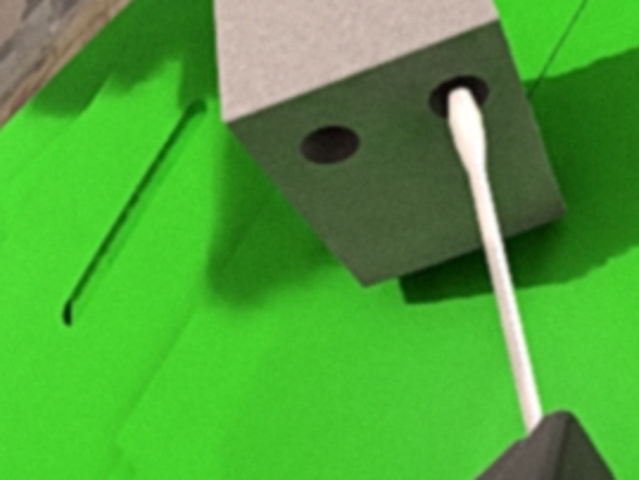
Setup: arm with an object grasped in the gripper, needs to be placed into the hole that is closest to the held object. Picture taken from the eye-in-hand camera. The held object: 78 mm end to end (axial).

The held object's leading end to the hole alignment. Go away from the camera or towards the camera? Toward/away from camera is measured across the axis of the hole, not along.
Away
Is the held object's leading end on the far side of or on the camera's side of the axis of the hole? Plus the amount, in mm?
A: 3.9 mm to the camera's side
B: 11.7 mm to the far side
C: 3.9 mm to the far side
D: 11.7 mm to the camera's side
A
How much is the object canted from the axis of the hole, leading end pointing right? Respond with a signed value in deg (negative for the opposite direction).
+5.0
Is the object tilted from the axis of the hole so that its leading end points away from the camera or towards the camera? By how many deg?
Towards, 1.3°
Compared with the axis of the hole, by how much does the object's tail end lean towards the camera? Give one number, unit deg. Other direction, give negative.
-1.3
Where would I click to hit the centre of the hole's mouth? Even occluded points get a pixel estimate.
(458, 97)
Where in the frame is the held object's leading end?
(458, 90)
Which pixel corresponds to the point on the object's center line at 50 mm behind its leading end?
(526, 390)
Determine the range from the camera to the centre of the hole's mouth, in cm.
13.8 cm
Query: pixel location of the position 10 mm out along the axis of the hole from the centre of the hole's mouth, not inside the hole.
(474, 144)
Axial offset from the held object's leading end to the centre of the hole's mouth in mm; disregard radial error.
1.7 mm
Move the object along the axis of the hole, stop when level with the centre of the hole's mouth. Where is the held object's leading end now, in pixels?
(455, 82)
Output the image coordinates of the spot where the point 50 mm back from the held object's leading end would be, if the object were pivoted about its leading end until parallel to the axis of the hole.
(559, 378)
